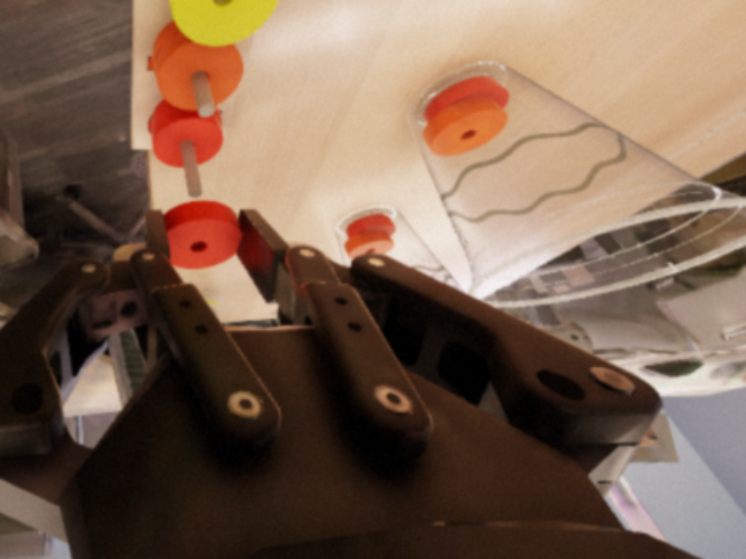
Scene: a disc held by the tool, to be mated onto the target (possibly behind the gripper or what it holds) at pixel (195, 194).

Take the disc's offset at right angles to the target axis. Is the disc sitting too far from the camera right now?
Yes
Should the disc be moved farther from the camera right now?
No
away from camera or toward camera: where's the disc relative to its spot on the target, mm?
away from camera, 2.3 mm
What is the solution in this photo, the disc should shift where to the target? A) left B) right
B
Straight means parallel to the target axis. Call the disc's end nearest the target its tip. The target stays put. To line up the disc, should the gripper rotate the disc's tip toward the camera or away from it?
Rotate the tip 7° toward the camera.
